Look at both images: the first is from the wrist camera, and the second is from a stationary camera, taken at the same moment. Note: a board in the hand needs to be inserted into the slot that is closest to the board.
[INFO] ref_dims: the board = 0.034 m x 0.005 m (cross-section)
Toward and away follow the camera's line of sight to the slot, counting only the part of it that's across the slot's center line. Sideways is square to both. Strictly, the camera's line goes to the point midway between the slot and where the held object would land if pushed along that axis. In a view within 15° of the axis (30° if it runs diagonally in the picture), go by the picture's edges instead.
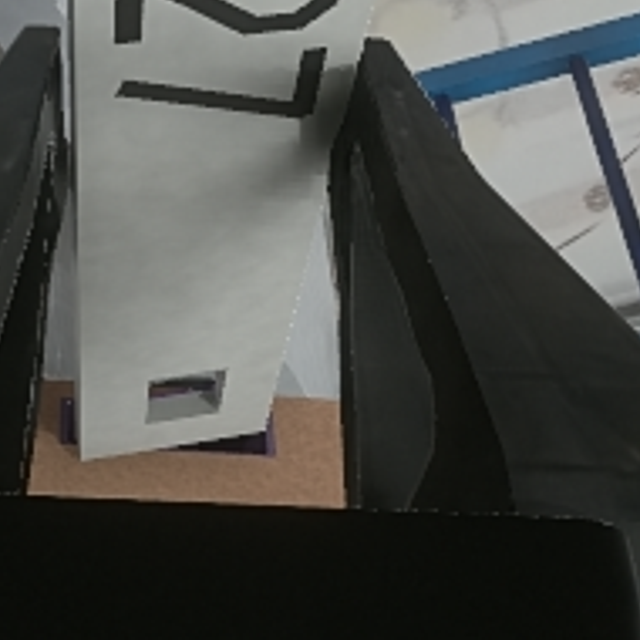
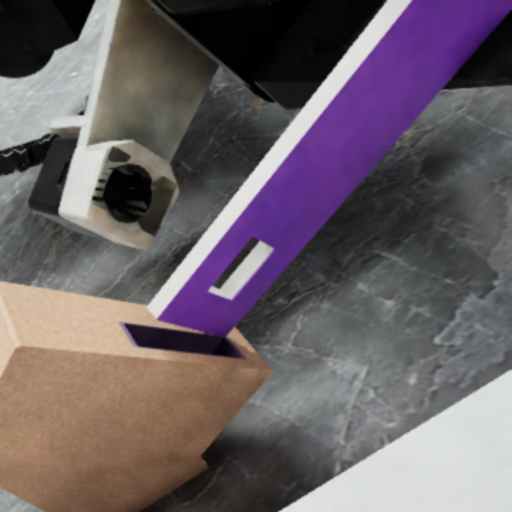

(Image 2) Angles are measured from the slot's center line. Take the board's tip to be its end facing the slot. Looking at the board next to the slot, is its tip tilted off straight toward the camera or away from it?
Its tip is tilted off toward the camera.

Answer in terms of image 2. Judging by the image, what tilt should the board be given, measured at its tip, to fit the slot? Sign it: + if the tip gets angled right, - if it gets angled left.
4°

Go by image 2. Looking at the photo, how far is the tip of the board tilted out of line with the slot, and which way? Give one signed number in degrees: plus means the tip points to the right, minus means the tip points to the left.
-4°

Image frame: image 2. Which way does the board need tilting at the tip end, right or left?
Right

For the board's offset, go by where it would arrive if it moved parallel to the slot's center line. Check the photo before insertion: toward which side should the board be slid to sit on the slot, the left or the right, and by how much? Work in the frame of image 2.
The right, 2.0 mm

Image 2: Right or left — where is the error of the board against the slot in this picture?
Left

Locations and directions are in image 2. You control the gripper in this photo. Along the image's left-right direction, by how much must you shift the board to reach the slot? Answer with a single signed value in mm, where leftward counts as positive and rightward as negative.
-2.0 mm

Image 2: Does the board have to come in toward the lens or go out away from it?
in

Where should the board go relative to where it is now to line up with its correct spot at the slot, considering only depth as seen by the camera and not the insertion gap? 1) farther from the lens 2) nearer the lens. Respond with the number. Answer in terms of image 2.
2
